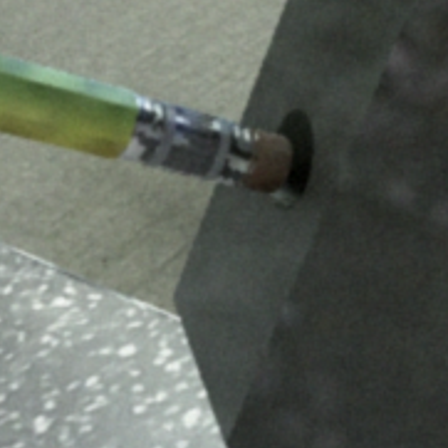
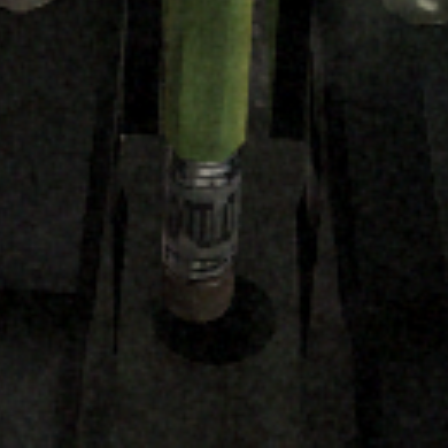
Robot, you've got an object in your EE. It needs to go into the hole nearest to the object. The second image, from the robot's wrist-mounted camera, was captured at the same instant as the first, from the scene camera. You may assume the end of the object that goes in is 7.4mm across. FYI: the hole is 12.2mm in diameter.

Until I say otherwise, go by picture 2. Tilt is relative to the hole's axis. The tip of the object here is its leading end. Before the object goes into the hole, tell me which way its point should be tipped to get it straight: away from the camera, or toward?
Toward
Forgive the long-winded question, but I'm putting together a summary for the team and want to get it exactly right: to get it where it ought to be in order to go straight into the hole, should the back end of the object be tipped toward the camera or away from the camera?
Away
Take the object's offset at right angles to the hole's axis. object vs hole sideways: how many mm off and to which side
1.7 mm, left
